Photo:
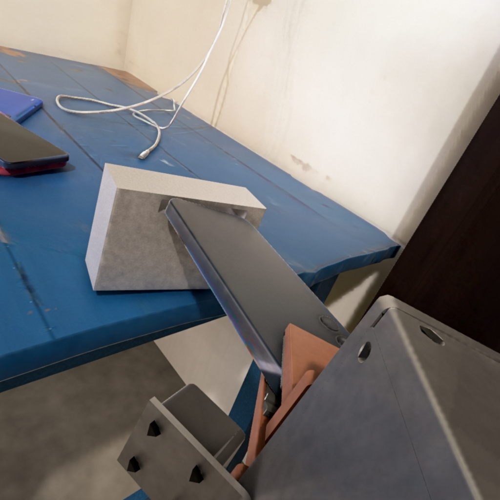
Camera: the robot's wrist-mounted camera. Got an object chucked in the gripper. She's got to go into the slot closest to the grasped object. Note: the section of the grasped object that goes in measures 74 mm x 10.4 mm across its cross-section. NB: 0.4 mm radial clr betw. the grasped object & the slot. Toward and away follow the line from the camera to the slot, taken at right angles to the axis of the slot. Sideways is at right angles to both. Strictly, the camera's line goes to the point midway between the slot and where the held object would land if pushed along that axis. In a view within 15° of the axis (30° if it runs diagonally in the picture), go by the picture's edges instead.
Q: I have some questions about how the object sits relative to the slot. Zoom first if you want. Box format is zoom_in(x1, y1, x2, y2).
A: zoom_in(60, 120, 300, 360)
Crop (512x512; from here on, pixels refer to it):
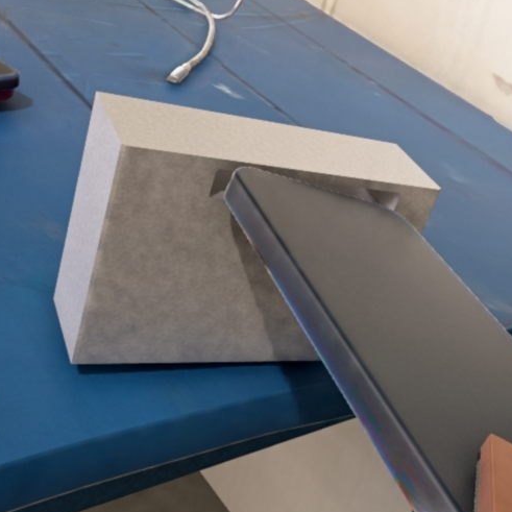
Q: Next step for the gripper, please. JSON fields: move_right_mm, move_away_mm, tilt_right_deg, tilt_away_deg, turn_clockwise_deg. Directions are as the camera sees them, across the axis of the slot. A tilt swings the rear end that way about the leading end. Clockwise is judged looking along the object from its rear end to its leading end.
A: {"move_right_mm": 0.0, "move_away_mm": 0.4, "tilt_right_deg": 0, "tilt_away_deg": 0, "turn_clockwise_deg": -8}
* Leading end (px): (313, 198)
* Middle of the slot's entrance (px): (311, 195)
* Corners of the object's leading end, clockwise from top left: (241, 163), (386, 205), (374, 227), (229, 189)
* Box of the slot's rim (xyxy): [208, 168, 400, 217]
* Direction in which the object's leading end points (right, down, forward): [-0.46, -0.56, 0.69]
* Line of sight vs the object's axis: 38°
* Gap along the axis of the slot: 2.5 mm
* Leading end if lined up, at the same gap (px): (313, 198)
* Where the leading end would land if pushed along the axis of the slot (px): (310, 194)
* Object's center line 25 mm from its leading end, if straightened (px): (341, 234)
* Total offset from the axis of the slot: 0.4 mm
